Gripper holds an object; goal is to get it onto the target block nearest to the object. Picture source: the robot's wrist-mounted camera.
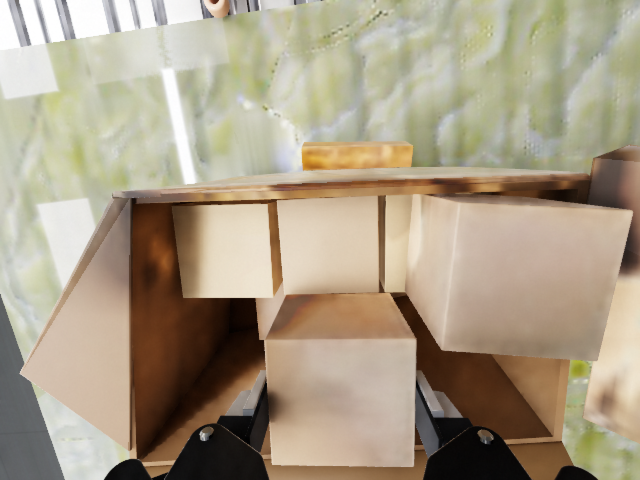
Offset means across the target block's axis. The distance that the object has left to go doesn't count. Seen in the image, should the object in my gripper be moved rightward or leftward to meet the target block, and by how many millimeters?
Leftward, 34.3 mm
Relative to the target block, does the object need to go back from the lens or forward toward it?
Back from the lens, 10.0 mm.
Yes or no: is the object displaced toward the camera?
Yes
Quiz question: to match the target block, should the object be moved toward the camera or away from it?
Away from it
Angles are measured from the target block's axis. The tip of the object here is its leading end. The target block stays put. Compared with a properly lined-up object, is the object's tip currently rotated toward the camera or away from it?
The tip is rotated 3° away from the camera.
